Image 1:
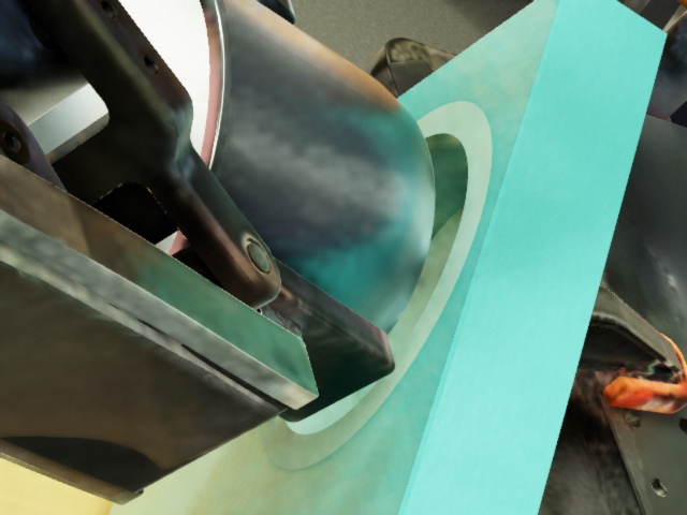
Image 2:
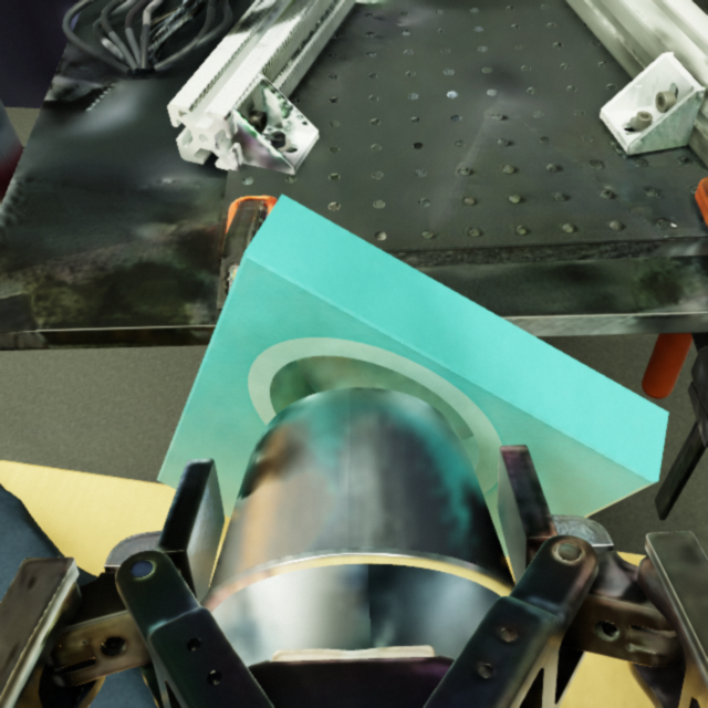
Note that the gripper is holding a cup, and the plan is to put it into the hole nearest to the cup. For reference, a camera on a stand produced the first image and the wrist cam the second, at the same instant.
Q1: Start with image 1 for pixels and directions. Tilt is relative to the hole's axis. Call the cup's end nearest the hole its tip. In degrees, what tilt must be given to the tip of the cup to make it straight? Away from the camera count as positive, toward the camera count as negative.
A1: -20°
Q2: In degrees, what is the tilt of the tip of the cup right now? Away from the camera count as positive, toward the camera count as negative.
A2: +20°
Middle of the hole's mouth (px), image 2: (370,429)
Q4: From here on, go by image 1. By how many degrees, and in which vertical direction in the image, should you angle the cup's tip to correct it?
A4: 10° down
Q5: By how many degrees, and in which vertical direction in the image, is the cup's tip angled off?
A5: 10° up
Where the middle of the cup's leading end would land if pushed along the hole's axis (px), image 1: (388,262)
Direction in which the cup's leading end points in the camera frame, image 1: [0.77, 0.22, 0.60]
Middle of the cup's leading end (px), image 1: (339,235)
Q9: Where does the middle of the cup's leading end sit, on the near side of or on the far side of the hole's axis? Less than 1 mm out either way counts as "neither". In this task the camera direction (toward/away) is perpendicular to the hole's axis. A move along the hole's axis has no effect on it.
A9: Near side
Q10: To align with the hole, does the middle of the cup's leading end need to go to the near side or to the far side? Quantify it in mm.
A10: 5 mm to the far side
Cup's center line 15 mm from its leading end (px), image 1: (277,217)
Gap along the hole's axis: 12 mm
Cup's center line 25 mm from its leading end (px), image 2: (360,524)
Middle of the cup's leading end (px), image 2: (358,448)
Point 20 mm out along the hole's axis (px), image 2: (347,484)
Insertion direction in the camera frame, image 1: [0.84, 0.45, 0.31]
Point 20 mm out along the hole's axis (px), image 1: (283,235)
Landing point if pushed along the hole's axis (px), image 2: (372,416)
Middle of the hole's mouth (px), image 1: (368,280)
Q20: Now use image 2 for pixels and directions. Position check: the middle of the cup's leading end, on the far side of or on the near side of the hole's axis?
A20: Near side
